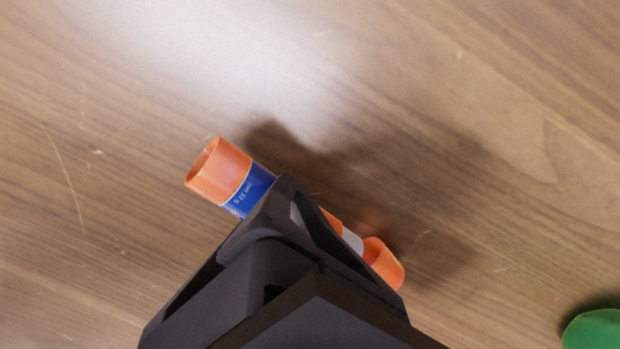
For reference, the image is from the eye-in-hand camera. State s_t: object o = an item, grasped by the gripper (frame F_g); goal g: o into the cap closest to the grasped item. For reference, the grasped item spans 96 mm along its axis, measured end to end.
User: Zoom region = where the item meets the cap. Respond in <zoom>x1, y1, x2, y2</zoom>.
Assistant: <zoom>200, 70, 470, 340</zoom>
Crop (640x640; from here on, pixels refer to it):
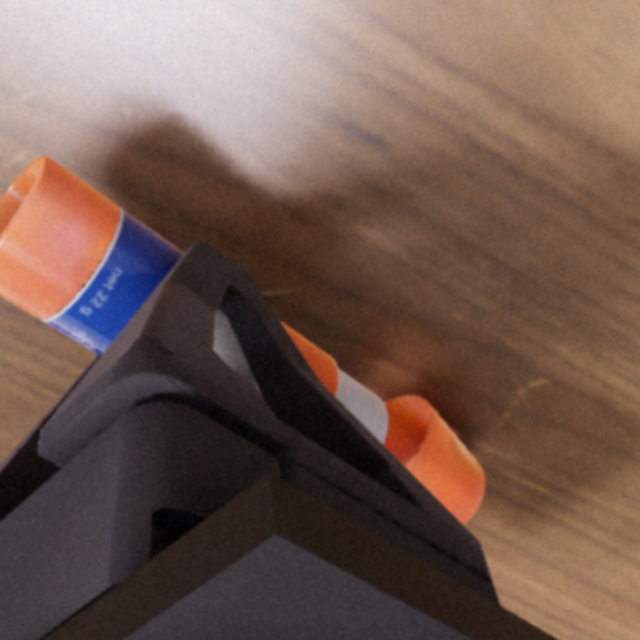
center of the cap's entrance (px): (386,436)
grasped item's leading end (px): (349,438)
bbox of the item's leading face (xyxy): [312, 392, 388, 486]
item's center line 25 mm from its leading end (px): (274,389)
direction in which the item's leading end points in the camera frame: [0.72, 0.54, 0.42]
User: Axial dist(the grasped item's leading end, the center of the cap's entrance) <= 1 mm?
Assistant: no
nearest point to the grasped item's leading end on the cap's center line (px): (360,407)
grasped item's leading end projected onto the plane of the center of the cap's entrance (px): (376,468)
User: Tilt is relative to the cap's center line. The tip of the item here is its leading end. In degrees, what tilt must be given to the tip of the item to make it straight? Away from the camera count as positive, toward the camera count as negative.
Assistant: -7°
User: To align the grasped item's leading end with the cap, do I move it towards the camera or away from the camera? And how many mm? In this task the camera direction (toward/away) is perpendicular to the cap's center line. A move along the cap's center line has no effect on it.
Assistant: 6.9 mm away
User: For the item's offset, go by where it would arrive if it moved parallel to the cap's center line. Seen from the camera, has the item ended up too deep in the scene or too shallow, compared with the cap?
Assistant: Too shallow
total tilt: 13°
